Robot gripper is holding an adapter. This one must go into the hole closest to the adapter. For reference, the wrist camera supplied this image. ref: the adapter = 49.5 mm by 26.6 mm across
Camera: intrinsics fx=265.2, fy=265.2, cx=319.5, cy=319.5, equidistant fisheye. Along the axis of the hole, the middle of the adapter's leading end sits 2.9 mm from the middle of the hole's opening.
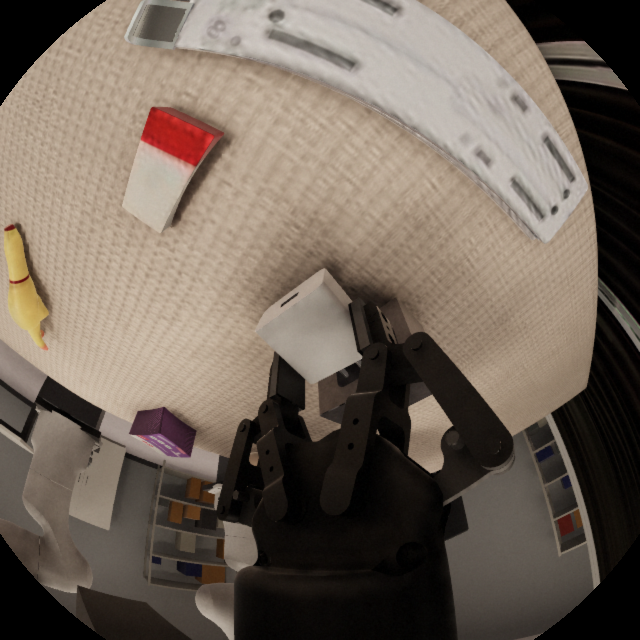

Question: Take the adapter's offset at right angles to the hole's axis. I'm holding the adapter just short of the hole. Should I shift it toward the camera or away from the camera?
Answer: I should shift it away from the camera.

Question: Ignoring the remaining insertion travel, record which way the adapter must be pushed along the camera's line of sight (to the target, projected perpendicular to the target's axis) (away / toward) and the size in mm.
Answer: Away, 4.4 mm

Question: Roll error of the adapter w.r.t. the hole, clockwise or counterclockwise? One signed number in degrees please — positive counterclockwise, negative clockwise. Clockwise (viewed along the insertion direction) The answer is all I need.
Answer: +1.5

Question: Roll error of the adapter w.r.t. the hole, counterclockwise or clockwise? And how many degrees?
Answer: Counterclockwise, 1.5°

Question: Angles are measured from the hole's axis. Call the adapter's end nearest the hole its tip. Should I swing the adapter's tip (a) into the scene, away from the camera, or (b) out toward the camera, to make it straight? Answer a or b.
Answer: a

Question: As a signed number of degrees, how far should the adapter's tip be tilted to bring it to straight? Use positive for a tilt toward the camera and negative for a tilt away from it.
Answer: -8.4°

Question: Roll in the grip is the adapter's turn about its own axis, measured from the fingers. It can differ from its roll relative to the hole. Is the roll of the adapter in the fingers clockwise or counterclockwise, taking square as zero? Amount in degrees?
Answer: Clockwise, 0.1°

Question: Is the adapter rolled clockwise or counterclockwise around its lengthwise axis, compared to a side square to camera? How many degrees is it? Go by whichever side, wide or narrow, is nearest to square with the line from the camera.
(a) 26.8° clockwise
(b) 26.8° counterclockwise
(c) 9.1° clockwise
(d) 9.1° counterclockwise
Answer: a

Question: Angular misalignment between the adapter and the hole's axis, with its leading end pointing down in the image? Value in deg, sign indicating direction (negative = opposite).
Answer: +11.7

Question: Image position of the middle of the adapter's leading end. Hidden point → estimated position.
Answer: (355, 372)

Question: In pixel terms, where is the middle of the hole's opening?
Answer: (364, 356)

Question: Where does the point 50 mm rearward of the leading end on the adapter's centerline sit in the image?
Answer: (305, 318)

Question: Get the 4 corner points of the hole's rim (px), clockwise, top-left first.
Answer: (334, 357), (391, 321), (401, 353), (338, 389)

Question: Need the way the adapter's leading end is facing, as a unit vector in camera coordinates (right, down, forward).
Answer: [0.62, 0.69, 0.36]

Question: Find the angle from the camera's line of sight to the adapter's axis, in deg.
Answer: 55.1°

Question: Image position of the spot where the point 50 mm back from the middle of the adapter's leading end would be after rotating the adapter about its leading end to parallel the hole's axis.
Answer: (298, 335)

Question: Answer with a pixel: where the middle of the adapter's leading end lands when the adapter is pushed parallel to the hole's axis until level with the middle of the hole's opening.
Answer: (358, 373)
